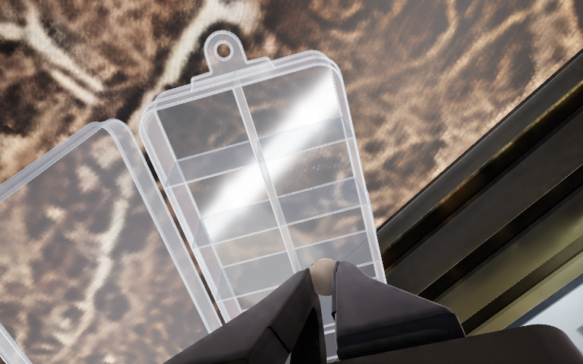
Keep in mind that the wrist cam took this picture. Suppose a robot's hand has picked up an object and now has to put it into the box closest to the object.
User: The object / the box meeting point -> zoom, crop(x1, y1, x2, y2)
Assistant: crop(220, 160, 420, 360)
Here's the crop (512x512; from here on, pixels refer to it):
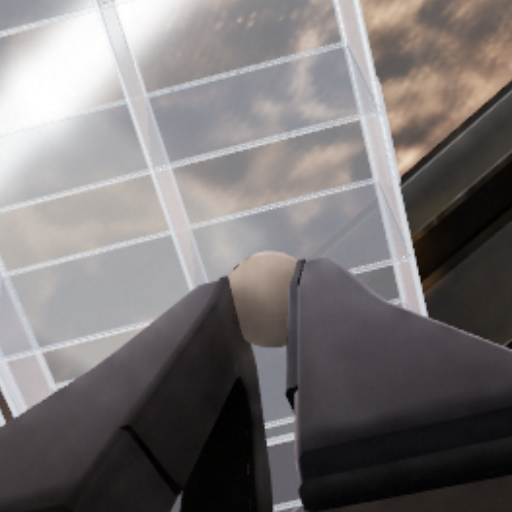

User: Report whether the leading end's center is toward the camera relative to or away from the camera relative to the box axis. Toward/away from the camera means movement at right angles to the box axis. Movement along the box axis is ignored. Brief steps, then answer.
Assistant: Leading end at [271, 295], box at [285, 214]
Gap along the axis ≈ 9.9 mm
Pushed straight in, it lands at [261, 248]
Its miss has a component of 28.1 px away from the camera
Scale that way ≈ 5.85 px/mm
Offset = 28.1 / 5.85 = 4.8 mm
Answer: away

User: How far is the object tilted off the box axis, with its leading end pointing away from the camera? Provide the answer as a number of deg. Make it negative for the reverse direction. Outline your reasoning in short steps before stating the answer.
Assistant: If it were straight, the object would be seen about 41° from end-on
It's seen about 12° from end-on
Its back end leans 41 - 12 = 29° toward the camera, so its leading end points away from the camera
Answer: +29

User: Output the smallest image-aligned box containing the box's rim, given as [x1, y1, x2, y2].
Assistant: [155, 114, 408, 307]

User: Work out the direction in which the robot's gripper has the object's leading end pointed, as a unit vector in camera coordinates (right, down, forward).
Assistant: [0.12, -0.01, 0.99]
